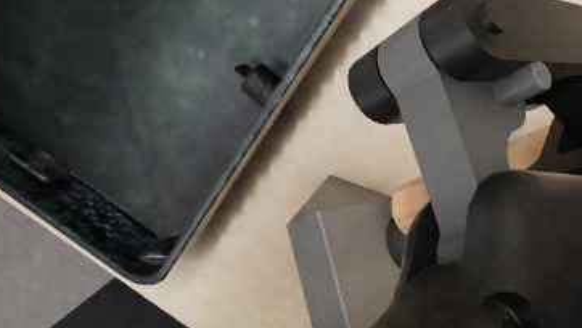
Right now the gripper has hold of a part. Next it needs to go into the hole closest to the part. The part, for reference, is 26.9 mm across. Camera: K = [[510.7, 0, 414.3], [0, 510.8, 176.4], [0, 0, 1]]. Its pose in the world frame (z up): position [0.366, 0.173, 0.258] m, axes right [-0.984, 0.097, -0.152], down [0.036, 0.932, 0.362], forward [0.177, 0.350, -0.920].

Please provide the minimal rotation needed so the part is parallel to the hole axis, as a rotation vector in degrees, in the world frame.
[2, -4, 0]

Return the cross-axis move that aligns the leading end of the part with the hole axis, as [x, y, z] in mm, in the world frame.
[-5.4, 12.0, 2.9]

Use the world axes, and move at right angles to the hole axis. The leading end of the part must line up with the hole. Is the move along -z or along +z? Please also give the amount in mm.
2.9 mm +z

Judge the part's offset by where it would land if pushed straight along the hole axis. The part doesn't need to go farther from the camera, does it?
Yes, it does.

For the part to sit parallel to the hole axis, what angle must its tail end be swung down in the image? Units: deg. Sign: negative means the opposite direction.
-2

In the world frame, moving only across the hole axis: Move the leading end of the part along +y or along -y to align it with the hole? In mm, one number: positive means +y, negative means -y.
12.0

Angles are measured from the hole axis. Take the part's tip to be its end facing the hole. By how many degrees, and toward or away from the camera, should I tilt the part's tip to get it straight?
4 degrees, toward the camera.

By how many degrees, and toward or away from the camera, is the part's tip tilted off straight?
4 degrees, away from the camera.

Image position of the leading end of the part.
[412, 211]

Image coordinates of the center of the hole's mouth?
[410, 242]

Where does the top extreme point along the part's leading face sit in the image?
[403, 184]

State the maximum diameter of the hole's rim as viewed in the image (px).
65

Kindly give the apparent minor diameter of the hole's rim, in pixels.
46

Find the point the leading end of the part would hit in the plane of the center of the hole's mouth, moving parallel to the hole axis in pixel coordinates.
[397, 216]

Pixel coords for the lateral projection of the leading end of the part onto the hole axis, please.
[425, 237]

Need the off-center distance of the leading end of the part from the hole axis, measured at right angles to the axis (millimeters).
13.5
